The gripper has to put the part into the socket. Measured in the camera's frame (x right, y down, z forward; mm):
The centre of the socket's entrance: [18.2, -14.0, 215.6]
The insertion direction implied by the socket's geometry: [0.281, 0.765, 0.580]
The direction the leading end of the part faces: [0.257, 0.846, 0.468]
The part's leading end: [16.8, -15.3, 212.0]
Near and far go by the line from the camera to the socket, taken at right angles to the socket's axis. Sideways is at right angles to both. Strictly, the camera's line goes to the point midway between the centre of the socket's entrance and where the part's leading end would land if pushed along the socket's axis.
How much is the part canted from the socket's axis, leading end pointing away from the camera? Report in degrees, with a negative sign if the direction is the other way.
-7.8
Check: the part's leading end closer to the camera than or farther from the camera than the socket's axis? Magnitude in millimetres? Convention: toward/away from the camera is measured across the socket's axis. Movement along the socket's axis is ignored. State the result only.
Closer, 2 mm
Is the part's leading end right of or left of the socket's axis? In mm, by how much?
Left, 1 mm
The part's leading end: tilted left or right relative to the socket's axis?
Left
